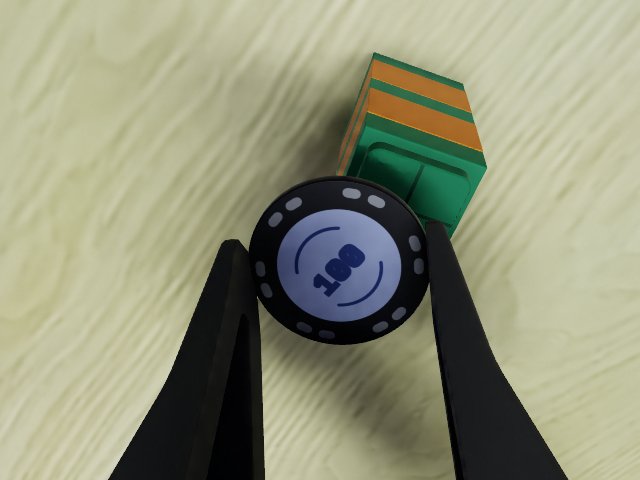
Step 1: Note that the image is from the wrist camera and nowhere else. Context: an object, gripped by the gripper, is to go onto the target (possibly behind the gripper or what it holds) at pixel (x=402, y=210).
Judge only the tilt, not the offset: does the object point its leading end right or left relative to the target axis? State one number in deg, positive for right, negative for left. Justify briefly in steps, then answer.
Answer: Leading end at (339, 261)
10 mm back along its center line: (336, 281)
If it were straight, that would be at (335, 287)
The difference has a component of 0.4 px right
At about 4.81 px/mm, that's 0.4 / 4.81 = 0.1 mm
Its back end leans asin(0.1 / 10) = 1° that way, so its leading end points left
Final answer: -1

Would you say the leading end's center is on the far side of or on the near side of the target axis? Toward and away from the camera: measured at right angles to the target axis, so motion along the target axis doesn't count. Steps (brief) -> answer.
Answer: Leading end at (339, 261), target at (402, 210)
Gap along the axis ≈ 21.7 mm
Pushed straight on, it lands at (346, 214)
Its miss has a component of 7.7 px to the far side
Scale that way ≈ 3.53 px/mm
Offset = 7.7 / 3.53 = 2.2 mm
Final answer: Far side

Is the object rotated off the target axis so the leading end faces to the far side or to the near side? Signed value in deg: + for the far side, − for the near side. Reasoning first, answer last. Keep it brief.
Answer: If it were straight, the object would be seen about 33° from end-on
It's seen about 26° from end-on
Its back end leans 33 - 26 = 7° to the near side, so its leading end points to the far side
Final answer: 7

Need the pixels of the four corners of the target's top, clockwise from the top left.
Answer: (370, 145), (476, 181), (431, 268), (334, 236)

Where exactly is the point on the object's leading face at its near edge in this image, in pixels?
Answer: (343, 175)

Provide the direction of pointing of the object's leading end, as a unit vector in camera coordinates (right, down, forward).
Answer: [0.09, -0.40, 0.91]

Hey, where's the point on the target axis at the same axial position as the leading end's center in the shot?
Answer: (403, 257)
